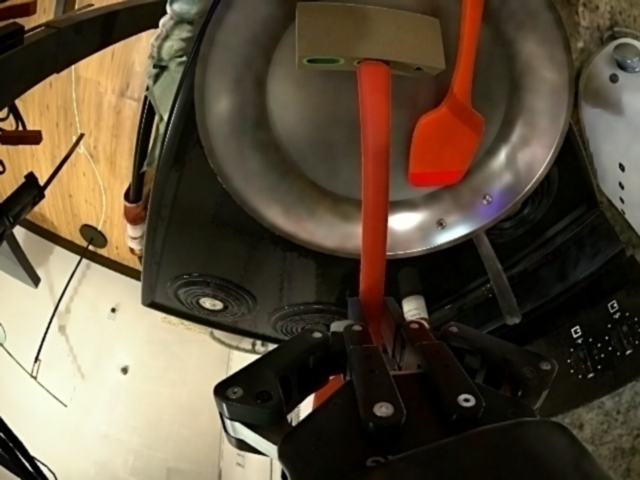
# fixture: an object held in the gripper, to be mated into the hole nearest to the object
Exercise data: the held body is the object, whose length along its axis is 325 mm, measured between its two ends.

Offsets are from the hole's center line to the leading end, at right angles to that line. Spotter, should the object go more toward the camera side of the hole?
No

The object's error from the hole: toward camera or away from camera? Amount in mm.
Toward camera, 7.5 mm.

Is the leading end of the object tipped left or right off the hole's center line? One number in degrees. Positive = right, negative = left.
1
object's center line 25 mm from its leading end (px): (374, 99)
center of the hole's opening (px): (373, 63)
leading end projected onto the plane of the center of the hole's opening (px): (373, 59)
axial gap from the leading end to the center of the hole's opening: 2.3 mm

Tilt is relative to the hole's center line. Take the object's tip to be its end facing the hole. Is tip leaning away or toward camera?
away

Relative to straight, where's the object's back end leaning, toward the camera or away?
It's leaning toward the camera.
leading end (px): (373, 62)
